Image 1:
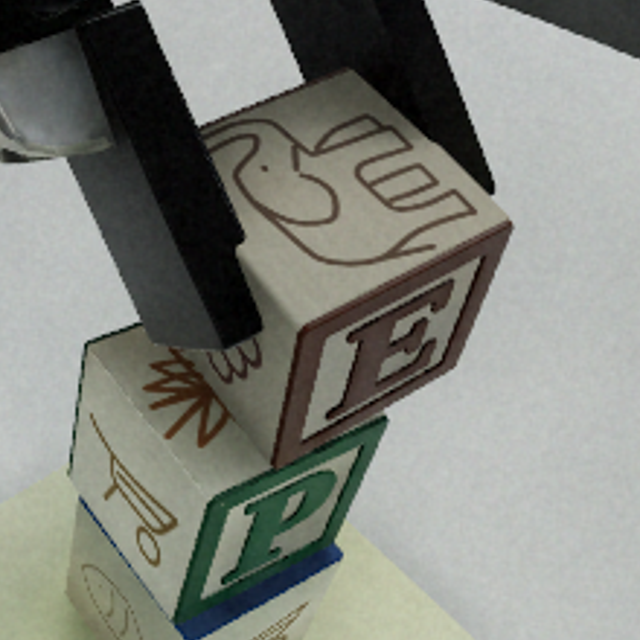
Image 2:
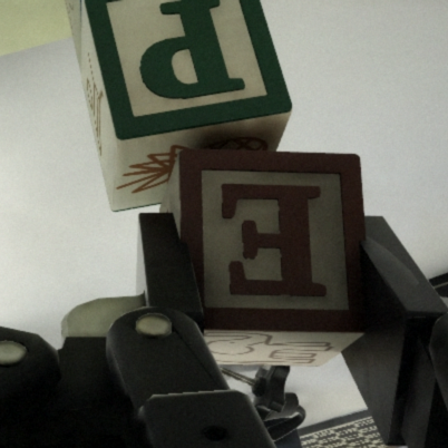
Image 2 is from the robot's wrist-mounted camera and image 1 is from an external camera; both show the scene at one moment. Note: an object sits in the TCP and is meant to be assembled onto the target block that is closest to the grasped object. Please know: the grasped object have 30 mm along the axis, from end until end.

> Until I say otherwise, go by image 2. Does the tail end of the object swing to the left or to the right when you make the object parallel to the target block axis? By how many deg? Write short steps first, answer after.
Leading end at [252, 182]
20 mm back along its center line: [256, 294]
If it were straight, that would be at [282, 288]
The difference has a component of 26.3 px to the left
At about 6.02 px/mm, that's 26.3 / 6.02 = 4.4 mm
Its tail end leans asin(4.4 / 20) = 13° that way, so its leading end points to the right
Answer: 13° right

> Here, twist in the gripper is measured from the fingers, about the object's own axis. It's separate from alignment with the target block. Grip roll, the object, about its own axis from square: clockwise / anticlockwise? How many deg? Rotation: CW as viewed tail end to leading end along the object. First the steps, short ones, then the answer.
Across its leading end, its midline runs from [168, 179] to [335, 184]
Square in the fingers, that would run from [167, 181] to [336, 183]
So it's rolled about 2° clockwise
Answer: 2° clockwise

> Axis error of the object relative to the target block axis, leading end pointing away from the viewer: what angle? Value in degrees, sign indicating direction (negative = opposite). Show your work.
If it were straight, the object would be seen about 68° from end-on
It's seen about 70° from end-on
Its tail end leans 70 - 68 = 2° away from the viewer, so its leading end points toward the viewer
Answer: -2

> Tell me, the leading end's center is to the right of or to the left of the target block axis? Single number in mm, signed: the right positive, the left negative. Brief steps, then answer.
Leading end at [252, 182], target block at [196, 165]
Gap along the axis ≈ 4.8 mm
Pushed straight on, it lands at [245, 158]
Its miss has a component of 48.8 px to the right
Scale that way ≈ 5.76 px/mm
Offset = 48.8 / 5.76 = 8.5 mm
Answer: 8.5

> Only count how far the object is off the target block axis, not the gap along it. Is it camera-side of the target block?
No.

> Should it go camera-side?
Yes.
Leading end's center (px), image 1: [301, 335]
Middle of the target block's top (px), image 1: [238, 378]
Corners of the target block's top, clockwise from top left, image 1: [81, 340], [259, 276], [393, 417], [211, 504]
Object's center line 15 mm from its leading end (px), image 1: [316, 263]
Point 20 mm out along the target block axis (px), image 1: [270, 263]
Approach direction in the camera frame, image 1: [-0.12, 0.68, 0.72]
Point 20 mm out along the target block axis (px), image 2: [224, 270]
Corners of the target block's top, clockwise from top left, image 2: [116, 139], [295, 108], [264, 186], [110, 214]
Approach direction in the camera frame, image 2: [-0.21, -0.91, 0.36]
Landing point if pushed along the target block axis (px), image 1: [293, 360]
